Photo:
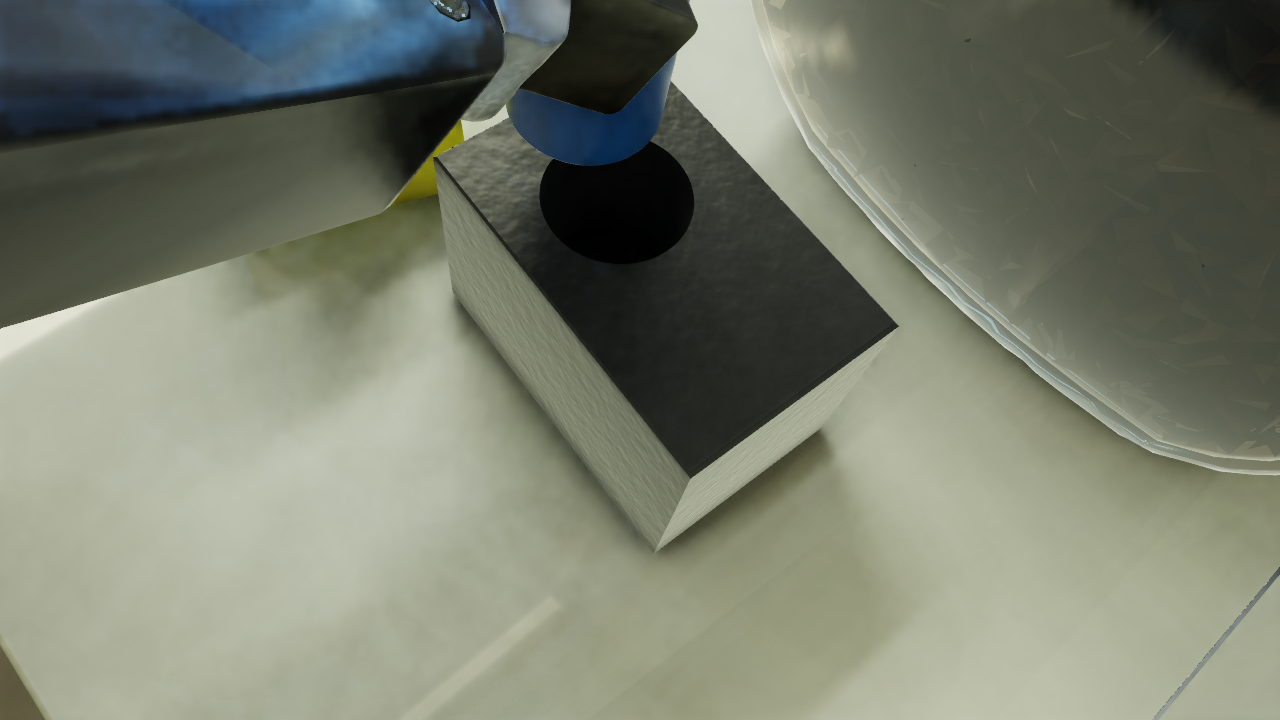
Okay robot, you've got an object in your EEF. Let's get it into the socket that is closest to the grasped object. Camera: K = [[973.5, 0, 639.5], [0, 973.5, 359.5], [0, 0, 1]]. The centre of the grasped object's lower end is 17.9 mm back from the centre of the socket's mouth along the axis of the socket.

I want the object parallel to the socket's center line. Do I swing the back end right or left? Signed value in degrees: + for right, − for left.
-2
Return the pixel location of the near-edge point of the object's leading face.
(576, 166)
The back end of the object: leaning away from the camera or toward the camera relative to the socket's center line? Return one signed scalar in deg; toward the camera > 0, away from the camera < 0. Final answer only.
-1
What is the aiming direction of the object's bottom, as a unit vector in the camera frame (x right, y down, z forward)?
[-0.14, 0.42, 0.90]
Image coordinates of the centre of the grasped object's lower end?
(584, 102)
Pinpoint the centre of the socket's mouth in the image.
(617, 196)
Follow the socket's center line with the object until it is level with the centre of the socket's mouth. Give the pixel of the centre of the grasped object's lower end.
(579, 160)
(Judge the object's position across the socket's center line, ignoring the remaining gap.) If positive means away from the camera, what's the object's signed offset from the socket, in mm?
+7.5 mm
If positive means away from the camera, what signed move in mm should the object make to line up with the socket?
-7.5 mm
